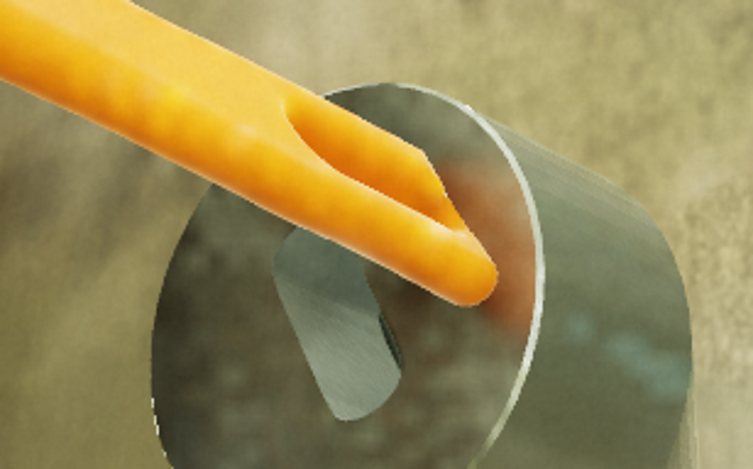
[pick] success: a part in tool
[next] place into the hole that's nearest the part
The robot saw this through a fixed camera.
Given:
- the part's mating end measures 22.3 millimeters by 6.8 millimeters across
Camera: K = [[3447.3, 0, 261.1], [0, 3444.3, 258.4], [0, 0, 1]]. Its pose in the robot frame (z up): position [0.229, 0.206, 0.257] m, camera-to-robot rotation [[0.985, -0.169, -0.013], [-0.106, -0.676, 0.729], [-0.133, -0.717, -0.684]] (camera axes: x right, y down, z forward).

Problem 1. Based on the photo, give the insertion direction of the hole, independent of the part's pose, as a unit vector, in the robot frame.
[0.56, 0.29, -0.78]
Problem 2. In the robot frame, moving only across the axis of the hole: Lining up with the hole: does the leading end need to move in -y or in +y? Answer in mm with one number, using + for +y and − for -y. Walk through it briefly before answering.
Move down in the image ≈ 13.6 mm, along [-0.55, -0.57, -0.61]
Move away from the camera ≈ 11.1 mm, along [-0.62, 0.77, -0.16]
y: 13.6 × -0.57 + 11.1 × 0.77 = 0.8 mm
Final answer: 0.8
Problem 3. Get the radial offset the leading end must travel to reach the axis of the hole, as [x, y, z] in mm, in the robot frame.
[-14.4, 0.8, -10.1]
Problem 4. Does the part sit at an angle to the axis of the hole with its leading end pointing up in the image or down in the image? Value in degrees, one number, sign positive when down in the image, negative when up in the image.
0
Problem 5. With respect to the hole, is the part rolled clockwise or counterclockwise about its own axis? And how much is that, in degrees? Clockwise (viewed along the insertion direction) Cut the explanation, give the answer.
6° counterclockwise
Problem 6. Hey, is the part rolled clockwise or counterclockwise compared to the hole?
counterclockwise
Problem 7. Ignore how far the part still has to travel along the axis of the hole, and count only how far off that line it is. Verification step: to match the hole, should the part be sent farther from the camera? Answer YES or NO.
YES
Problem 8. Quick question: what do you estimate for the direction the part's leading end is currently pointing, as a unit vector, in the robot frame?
[0.55, 0.30, -0.78]
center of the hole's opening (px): (335, 316)
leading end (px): (448, 233)
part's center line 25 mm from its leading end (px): (312, 168)
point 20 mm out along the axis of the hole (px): (223, 269)
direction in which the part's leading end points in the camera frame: [0.61, 0.27, 0.75]
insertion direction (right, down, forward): [0.62, 0.27, 0.73]
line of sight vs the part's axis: 39°
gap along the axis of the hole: 1.0 mm
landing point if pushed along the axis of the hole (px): (453, 235)
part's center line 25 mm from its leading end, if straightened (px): (309, 168)
